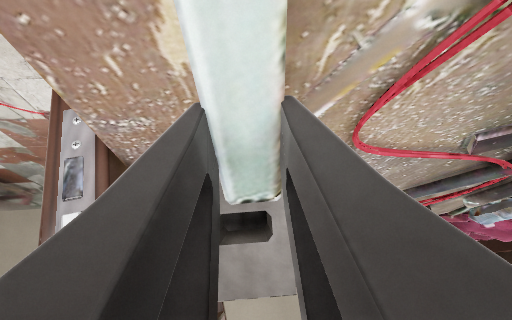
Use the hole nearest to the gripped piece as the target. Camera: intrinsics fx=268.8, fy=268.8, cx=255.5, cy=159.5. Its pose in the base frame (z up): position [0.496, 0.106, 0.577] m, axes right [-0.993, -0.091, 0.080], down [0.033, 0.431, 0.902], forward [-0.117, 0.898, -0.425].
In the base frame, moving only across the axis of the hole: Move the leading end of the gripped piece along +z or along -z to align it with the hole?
+z
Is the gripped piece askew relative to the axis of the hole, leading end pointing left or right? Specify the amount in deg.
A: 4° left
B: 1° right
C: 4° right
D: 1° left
C
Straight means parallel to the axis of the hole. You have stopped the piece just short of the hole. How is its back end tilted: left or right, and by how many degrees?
Left, 4°
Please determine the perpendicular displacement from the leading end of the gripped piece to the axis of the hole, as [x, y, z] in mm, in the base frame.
[4.4, 4.1, 10.9]
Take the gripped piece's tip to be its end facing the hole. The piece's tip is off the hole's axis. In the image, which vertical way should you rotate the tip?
Up
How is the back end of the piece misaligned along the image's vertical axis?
Tilted up
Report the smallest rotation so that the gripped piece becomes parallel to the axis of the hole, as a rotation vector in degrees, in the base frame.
[-34, -4, -1]
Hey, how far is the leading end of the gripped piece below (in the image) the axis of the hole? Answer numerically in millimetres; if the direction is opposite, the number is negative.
-11.9
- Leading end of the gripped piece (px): (253, 194)
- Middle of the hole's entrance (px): (242, 227)
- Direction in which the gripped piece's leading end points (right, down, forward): [0.05, 0.65, 0.76]
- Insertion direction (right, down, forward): [-0.01, 0.12, 0.99]
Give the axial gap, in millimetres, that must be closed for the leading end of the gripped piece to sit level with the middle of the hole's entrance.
Unclear from nearly end-on: probably 14 to 25 mm. A side view would help.
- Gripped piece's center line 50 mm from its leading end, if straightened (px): (254, 198)
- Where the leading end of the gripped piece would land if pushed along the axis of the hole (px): (253, 194)
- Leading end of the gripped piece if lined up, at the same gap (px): (239, 236)
